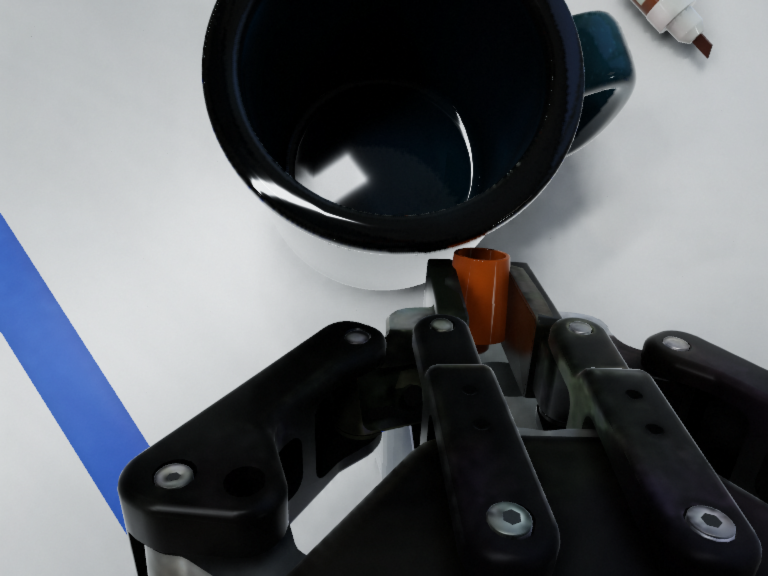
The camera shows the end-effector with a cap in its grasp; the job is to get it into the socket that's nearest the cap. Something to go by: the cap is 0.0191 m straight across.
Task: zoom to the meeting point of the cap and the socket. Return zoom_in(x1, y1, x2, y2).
zoom_in(340, 240, 600, 500)
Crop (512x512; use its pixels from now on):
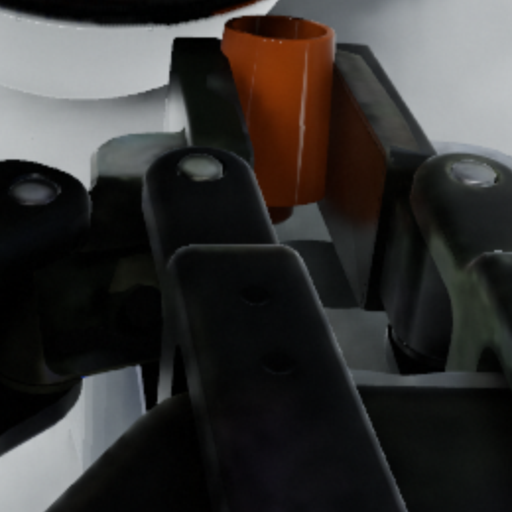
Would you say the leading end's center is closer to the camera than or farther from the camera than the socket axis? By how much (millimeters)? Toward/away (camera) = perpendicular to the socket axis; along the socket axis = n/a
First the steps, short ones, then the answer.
Leading end at (260, 216), socket at (322, 272)
Gap along the axis ≈ 6.6 mm
Pushed straight in, it lands at (257, 257)
Its miss has a component of 7.3 px farther from the camera
Scale that way ≈ 3.0 px/mm
Offset = 7.3 / 3.0 = 2.4 mm
Answer: 2.4 mm farther
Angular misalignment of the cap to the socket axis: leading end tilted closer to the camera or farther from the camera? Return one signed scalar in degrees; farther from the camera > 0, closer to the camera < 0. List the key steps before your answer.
Leading end at (260, 216)
20 mm back along its center line: (273, 85)
If it were straight, that would be at (270, 86)
The difference has a component of 0.9 px farther from the camera
At about 2.12 px/mm, that's 0.9 / 2.12 = 0.4 mm
Its rear end leans asin(0.4 / 20) = 1° that way, so its leading end points closer to the camera
Answer: -1
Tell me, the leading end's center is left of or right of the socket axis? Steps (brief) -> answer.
Leading end at (260, 216), socket at (322, 272)
Gap along the axis ≈ 6.6 mm
Pushed straight in, it lands at (257, 257)
Its miss has a component of 65.8 px left
Scale that way ≈ 6.96 px/mm
Offset = 65.8 / 6.96 = 9.5 mm
Answer: Left
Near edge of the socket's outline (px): (321, 307)
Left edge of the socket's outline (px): (247, 263)
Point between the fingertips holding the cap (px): (262, 103)
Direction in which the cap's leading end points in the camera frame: [-0.05, 0.95, 0.30]
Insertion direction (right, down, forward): [-0.02, 0.95, 0.31]
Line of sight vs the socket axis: 64 degrees
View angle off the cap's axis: 68 degrees
